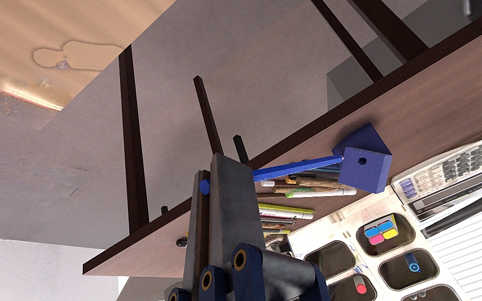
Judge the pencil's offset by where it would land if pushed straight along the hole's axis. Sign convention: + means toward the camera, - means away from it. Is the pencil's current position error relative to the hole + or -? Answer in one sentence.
The error is -.
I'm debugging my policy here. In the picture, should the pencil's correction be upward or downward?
Downward
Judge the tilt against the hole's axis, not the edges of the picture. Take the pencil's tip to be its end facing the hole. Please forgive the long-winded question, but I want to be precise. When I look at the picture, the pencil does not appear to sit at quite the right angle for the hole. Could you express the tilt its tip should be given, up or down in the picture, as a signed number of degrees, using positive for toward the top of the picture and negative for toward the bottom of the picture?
-4°
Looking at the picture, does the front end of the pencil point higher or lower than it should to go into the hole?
higher
